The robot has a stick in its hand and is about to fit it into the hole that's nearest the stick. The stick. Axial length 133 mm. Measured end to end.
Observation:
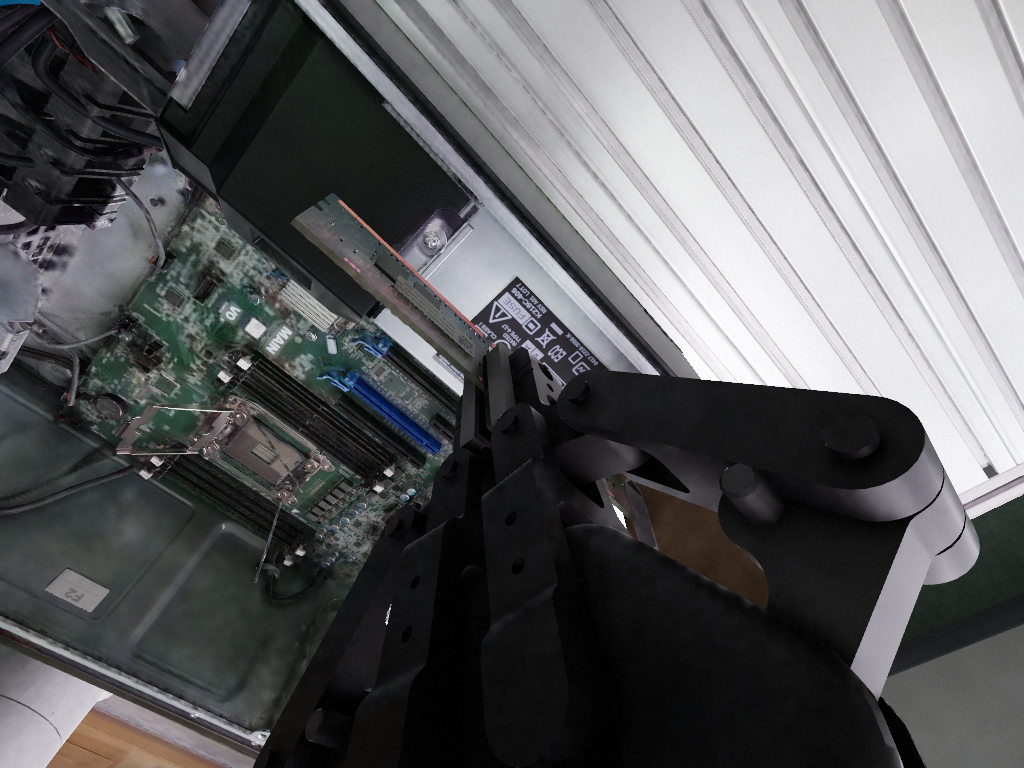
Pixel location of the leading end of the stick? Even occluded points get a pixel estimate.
(623, 488)
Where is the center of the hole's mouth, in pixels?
(638, 512)
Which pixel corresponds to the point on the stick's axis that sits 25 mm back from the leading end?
(581, 449)
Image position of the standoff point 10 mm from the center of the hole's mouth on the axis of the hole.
(620, 495)
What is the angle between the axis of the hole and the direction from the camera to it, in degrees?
50°
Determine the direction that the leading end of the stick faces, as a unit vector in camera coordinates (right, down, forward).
[0.67, 0.61, 0.42]
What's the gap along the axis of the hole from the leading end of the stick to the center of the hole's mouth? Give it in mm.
3.1 mm
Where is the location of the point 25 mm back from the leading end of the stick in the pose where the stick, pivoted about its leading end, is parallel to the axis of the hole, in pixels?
(578, 446)
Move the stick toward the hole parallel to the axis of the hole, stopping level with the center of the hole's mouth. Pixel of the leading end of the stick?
(629, 492)
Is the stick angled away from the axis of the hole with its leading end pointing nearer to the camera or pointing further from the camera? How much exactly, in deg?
further, 6°
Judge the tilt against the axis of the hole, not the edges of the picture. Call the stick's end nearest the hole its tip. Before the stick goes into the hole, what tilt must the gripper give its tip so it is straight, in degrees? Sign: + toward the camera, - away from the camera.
+6°
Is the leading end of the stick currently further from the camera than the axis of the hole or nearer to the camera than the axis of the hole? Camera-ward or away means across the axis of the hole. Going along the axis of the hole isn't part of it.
further
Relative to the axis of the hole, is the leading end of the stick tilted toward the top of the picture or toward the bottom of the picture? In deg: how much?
0°
